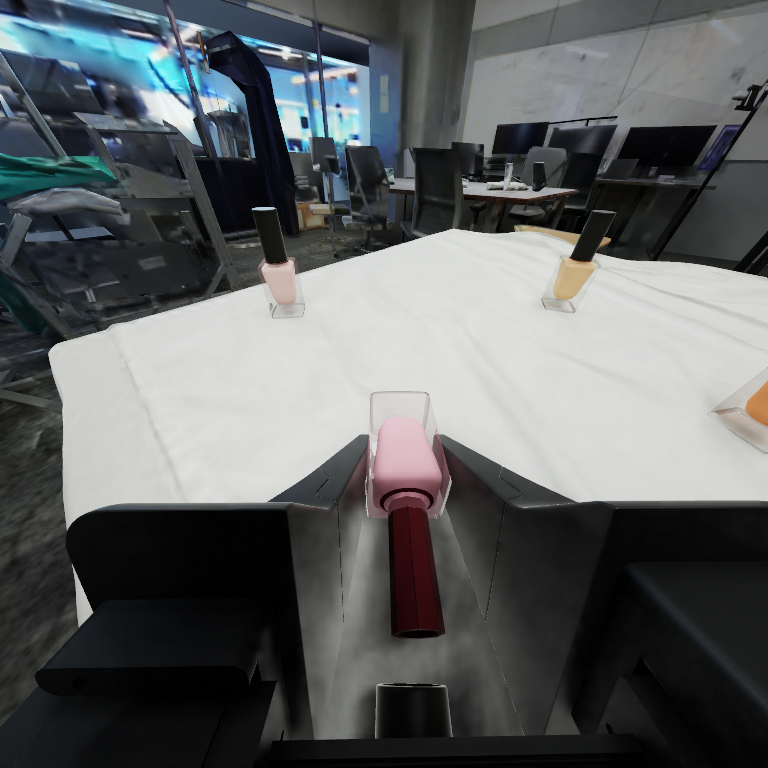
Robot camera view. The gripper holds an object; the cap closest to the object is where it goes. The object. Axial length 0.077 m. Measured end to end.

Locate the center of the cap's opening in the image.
(411, 684)
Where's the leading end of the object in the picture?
(418, 634)
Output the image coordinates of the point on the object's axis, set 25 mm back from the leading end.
(408, 524)
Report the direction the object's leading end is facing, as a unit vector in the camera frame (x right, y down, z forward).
[0.02, 0.60, -0.80]
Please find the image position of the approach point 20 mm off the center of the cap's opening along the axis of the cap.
(406, 581)
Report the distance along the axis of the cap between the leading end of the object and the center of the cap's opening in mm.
8.1 mm
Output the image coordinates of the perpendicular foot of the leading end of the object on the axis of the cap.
(409, 637)
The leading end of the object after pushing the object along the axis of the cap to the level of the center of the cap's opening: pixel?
(421, 687)
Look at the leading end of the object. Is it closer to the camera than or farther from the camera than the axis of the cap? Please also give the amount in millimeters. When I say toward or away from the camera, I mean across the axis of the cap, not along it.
Unclear from this view: probably between 21.0 mm closer and 2.0 mm closer. I'd look again from closer, or from another side.
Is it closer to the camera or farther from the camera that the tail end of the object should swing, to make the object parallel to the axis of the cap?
closer
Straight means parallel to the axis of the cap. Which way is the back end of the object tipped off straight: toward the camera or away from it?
The back end is tipped away from the camera.
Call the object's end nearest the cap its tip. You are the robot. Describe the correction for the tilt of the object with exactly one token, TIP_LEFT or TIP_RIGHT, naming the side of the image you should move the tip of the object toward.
TIP_LEFT
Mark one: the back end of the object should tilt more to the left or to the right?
right
